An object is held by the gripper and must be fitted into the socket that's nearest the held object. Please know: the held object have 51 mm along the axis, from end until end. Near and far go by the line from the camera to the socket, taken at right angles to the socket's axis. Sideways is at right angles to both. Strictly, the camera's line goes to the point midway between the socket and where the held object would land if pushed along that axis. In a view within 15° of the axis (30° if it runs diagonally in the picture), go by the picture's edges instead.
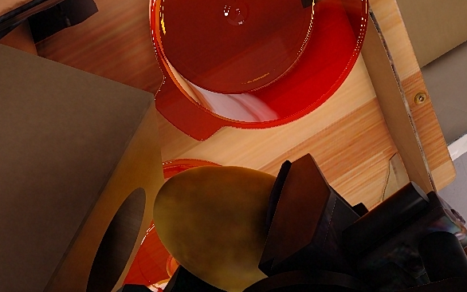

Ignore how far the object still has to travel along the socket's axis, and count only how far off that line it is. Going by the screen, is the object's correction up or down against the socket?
The correction is down on the screen.
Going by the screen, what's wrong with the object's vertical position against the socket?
It's high
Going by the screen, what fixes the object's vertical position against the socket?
Bring it lower
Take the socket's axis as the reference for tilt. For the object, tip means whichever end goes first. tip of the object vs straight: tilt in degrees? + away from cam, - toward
+2.7°
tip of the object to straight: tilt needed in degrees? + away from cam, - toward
-2.7°
